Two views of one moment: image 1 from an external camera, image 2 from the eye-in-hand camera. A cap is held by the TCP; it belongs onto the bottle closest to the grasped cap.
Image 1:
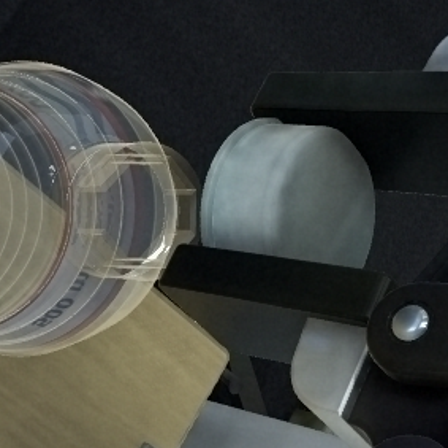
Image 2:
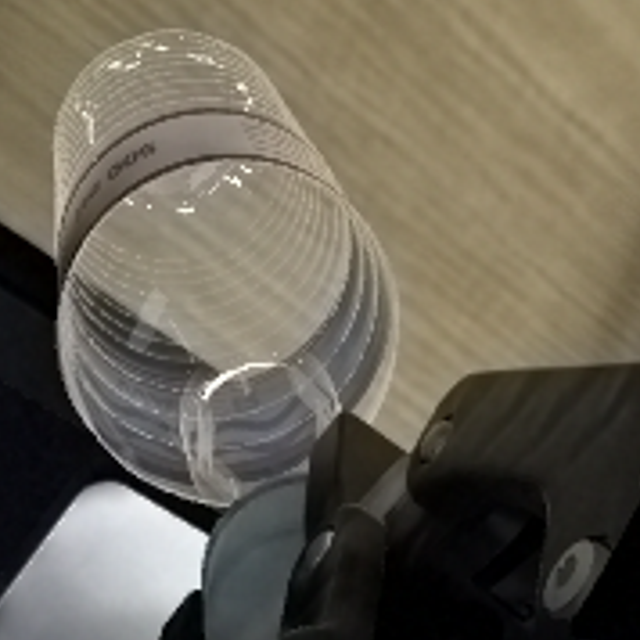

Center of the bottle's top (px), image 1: (149, 211)
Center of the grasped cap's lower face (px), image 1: (263, 212)
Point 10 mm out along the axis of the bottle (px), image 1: (181, 212)
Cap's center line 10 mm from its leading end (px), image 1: (315, 216)
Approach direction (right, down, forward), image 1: [-0.58, -0.01, 0.81]
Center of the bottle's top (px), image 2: (270, 451)
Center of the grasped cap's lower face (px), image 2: (313, 575)
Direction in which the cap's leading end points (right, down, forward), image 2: [0.01, -0.15, 0.99]
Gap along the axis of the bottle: 33 mm
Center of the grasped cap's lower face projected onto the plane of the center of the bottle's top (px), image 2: (273, 452)
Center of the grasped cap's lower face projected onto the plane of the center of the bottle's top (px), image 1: (147, 209)
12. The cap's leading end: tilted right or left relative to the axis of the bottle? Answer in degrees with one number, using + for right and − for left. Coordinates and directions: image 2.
10
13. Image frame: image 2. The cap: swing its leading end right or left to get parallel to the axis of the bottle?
Left
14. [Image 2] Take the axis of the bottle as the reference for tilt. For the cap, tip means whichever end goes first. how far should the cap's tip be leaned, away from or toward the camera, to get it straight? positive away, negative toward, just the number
-7°
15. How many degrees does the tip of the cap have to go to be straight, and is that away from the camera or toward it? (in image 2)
7°, toward the camera
